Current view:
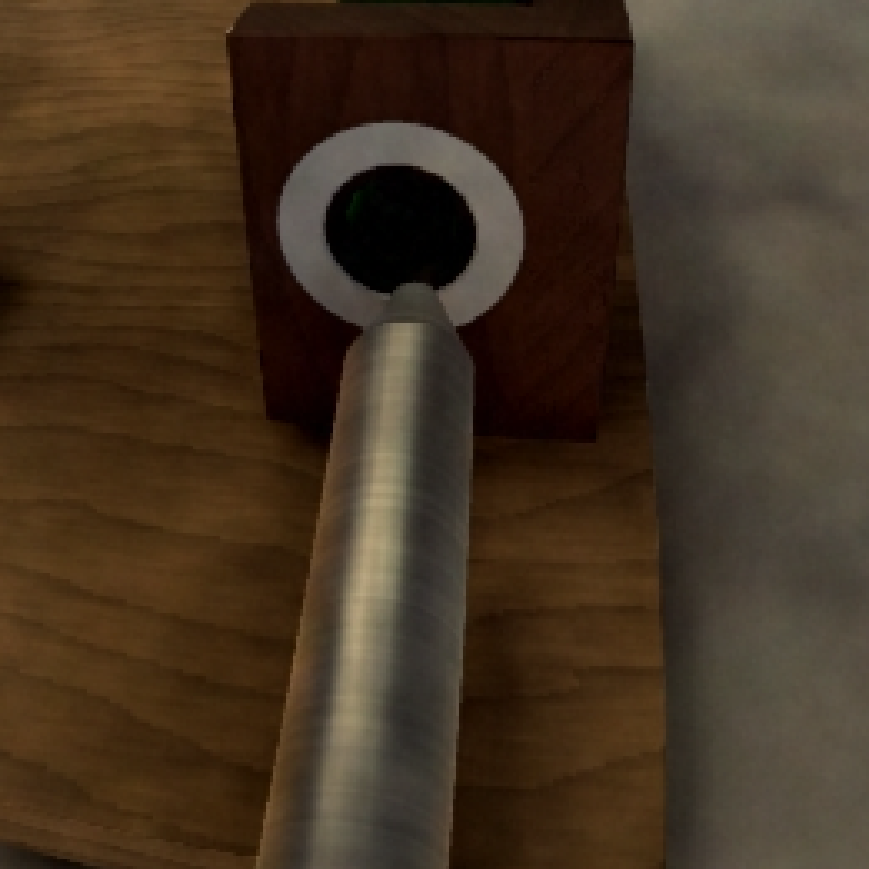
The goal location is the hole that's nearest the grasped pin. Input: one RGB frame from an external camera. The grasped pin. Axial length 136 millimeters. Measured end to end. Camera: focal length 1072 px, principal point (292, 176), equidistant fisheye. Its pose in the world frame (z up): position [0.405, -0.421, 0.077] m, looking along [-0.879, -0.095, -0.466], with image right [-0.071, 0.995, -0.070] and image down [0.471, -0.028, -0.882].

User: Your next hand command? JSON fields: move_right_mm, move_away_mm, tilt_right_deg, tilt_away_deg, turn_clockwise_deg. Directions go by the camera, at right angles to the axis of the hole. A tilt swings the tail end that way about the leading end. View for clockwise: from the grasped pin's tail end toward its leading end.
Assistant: {"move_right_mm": -2.3, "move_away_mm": 1.9, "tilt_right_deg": -4, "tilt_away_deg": -4, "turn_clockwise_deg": 0}
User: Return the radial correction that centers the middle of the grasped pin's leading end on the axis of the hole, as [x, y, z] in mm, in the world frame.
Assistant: [-0.4, -2.6, -1.4]
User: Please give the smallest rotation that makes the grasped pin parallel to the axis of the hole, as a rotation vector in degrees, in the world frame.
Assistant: [-1, -4, -3]
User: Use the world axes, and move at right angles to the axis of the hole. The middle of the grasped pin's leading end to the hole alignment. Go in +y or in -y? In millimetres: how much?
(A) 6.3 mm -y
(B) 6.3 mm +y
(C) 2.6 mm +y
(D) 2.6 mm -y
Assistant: D
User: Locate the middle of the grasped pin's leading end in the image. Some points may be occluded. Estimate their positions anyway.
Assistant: (415, 299)
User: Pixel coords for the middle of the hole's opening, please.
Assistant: (399, 233)
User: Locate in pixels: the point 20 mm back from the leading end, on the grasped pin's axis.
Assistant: (395, 507)
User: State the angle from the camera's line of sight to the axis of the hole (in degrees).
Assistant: 32
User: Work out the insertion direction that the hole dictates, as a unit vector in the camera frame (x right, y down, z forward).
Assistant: [0.20, -0.48, 0.85]
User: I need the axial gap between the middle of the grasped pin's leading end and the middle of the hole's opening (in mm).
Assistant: 11.5
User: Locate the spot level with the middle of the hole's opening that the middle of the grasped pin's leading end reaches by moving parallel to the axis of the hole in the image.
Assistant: (430, 220)
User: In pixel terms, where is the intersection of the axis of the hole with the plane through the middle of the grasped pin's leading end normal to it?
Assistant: (380, 312)
